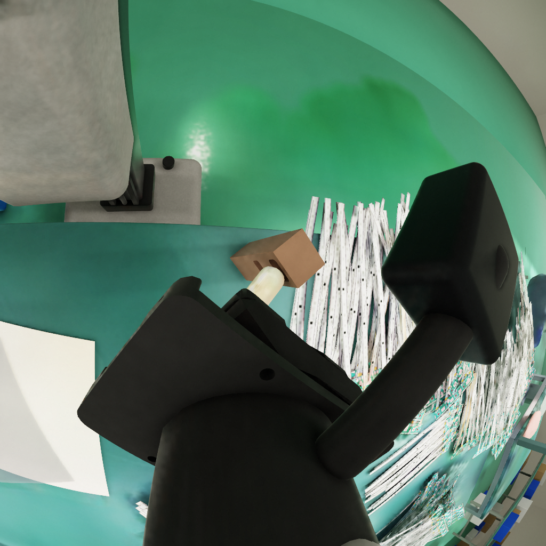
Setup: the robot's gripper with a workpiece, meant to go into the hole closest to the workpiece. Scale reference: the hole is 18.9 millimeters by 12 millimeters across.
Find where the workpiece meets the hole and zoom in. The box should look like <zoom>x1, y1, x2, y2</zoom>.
<zoom>240, 230, 340, 330</zoom>
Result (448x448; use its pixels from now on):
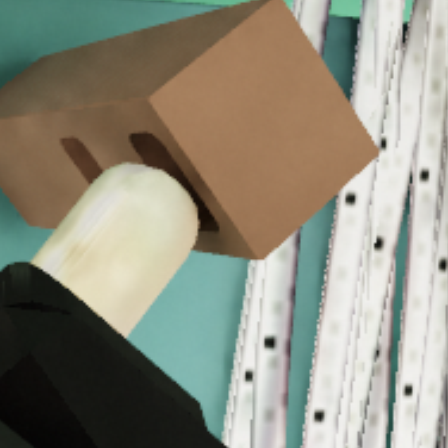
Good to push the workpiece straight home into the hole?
Not yet. Tilt the workpiece's rear end 11° up in the image and 3° closer to the camera, pivoting on its leading end. Twist it 15° counterclockwise, as seen from its rear end. Shift the workpiece 5 mm farther from the camera. Then push it straight in.
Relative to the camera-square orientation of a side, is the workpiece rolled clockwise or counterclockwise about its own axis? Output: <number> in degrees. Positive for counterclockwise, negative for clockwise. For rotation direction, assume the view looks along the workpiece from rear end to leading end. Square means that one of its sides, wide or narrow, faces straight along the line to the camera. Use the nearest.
-35
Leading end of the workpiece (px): (170, 182)
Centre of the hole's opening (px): (173, 182)
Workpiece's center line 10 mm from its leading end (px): (129, 235)
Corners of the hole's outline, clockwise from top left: (123, 133), (154, 131), (225, 233), (191, 229)
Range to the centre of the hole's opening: 18.2 cm
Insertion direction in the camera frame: [0.73, -0.61, 0.30]
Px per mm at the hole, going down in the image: 6.6
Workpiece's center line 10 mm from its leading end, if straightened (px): (120, 225)
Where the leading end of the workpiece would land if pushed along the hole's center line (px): (180, 174)
